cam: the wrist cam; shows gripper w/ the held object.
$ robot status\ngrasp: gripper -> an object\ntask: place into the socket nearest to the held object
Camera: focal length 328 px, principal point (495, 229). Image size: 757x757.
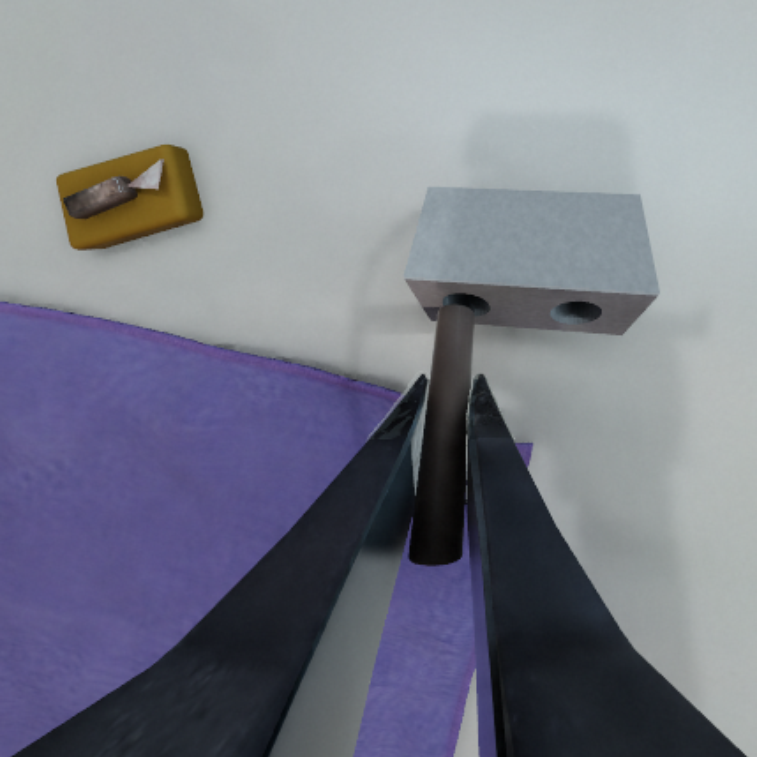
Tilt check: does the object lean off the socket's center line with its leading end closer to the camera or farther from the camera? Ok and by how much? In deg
Farther, 3 deg
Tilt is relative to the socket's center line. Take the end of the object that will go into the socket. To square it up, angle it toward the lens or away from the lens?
Toward the lens
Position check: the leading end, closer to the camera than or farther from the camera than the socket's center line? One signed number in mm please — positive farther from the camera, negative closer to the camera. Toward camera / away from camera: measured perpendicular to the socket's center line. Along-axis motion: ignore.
6
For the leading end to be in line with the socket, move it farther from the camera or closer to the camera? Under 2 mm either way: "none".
Closer
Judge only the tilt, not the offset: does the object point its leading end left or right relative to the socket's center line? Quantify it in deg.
Left, 4 deg
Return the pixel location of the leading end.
(456, 313)
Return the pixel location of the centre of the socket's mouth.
(466, 305)
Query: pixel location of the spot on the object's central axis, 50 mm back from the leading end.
(439, 514)
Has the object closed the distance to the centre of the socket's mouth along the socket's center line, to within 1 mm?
Yes
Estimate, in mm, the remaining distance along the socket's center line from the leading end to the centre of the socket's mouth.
1 mm
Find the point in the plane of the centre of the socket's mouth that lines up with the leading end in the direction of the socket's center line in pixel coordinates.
(456, 311)
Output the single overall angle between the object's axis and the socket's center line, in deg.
5 deg
